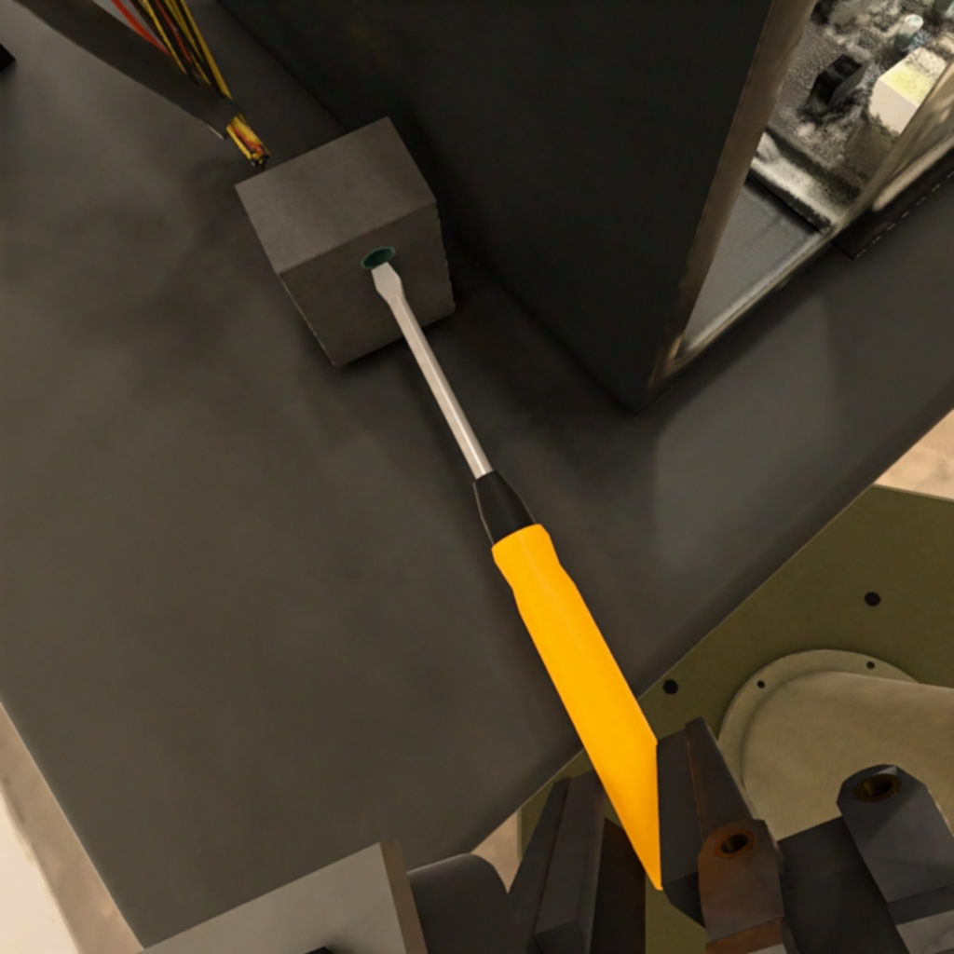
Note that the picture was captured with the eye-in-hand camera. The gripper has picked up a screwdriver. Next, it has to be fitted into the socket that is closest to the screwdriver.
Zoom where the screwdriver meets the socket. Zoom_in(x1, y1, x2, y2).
zoom_in(340, 230, 480, 370)
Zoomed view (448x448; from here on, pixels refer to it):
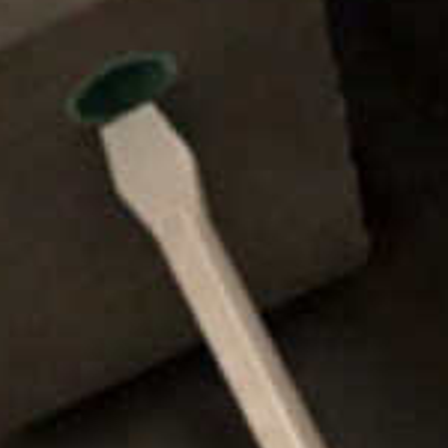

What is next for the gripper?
Move the screwdriver 0.9 mm right and 1.6 mm toward the camera. Then guide it straight in.

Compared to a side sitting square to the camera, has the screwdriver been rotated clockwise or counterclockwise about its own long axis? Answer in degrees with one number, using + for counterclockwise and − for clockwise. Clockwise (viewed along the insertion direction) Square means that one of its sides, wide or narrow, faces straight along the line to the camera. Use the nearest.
+2

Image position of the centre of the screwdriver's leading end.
(127, 118)

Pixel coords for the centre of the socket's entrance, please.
(122, 88)

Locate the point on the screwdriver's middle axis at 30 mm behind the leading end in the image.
(258, 377)

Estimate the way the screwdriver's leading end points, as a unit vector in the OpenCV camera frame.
[-0.43, -0.86, 0.29]

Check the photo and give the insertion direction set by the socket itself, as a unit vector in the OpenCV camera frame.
[-0.45, -0.86, 0.26]

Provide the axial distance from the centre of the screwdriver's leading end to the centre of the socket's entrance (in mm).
2.0 mm
